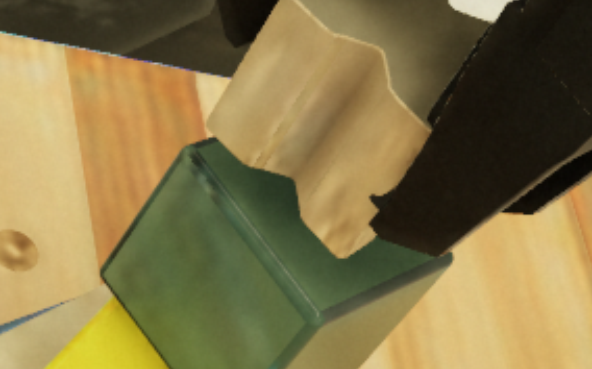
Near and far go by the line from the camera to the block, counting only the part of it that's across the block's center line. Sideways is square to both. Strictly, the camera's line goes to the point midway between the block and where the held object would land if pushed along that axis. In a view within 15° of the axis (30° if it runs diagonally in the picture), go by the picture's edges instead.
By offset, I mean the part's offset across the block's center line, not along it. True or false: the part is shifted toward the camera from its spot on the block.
True
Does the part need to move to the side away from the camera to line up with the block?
Yes
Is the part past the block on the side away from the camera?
No
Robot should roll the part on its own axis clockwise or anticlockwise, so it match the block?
clockwise
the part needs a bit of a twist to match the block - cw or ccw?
cw
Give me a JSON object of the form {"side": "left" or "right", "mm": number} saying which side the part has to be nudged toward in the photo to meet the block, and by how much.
{"side": "right", "mm": 3.2}
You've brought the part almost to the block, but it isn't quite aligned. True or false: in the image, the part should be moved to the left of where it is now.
False
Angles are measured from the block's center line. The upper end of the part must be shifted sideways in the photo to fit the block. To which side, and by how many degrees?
Right, 2°
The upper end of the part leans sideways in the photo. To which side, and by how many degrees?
Left, 2°
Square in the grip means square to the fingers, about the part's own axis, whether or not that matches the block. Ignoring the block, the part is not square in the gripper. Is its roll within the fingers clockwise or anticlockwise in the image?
Anticlockwise
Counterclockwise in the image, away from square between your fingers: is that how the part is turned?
Yes
